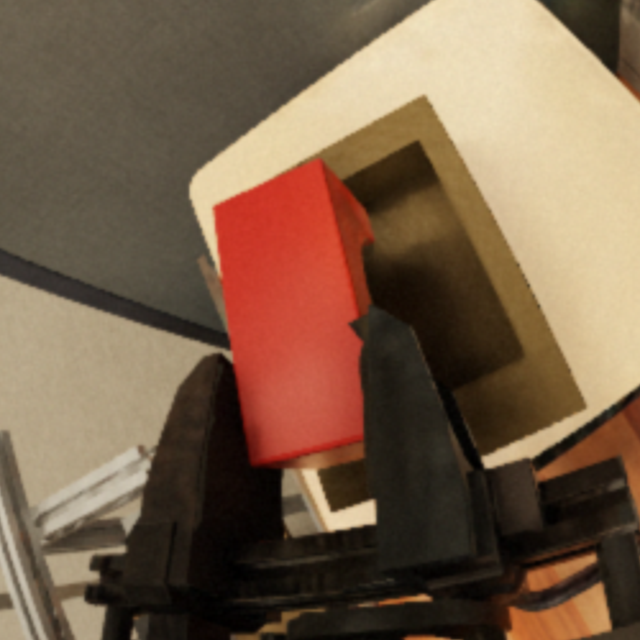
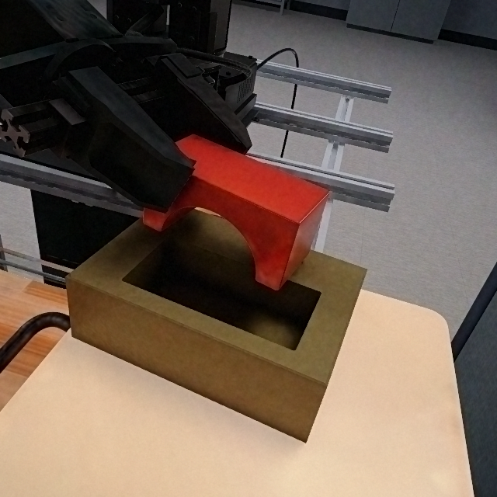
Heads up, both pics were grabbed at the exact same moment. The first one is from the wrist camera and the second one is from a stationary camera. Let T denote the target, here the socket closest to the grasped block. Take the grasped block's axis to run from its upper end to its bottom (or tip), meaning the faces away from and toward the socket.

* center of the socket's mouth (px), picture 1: [411, 267]
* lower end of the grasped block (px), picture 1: [342, 336]
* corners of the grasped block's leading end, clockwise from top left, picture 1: [272, 249], [367, 211], [429, 440], [315, 470]
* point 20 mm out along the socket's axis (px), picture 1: [388, 242]
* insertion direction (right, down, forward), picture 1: [0.40, 0.35, 0.85]
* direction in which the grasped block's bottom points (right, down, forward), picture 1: [0.41, 0.39, 0.83]
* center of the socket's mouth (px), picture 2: [224, 286]
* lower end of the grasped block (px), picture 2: [226, 239]
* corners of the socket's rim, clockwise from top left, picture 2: [120, 280], [168, 235], [321, 292], [295, 351]
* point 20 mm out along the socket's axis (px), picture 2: [230, 240]
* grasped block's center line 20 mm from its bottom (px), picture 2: [234, 196]
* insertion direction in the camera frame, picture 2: [-0.14, 0.81, 0.58]
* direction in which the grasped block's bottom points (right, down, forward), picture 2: [-0.18, 0.79, 0.59]
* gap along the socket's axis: 3.9 mm
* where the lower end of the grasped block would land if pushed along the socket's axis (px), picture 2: [225, 247]
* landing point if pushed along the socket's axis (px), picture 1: [348, 339]
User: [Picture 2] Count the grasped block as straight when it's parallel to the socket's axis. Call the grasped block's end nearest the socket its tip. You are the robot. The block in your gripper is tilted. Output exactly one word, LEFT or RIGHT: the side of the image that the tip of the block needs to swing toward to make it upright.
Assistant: RIGHT
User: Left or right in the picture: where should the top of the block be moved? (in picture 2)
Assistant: Left
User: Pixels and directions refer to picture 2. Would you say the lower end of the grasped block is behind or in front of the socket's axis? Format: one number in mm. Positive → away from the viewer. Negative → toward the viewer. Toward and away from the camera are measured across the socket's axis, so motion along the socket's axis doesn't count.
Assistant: 23.7
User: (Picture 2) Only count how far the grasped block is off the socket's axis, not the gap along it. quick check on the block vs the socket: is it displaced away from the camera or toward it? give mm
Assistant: away from the camera, 23.7 mm
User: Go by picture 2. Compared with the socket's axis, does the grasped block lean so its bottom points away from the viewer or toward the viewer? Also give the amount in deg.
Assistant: 1° away
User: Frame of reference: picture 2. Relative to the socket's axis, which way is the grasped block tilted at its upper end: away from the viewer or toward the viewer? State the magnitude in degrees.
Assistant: 1° toward
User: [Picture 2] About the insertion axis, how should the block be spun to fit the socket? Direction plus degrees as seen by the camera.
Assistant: CCW 6°
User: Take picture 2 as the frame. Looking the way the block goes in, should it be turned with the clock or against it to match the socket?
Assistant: Against it
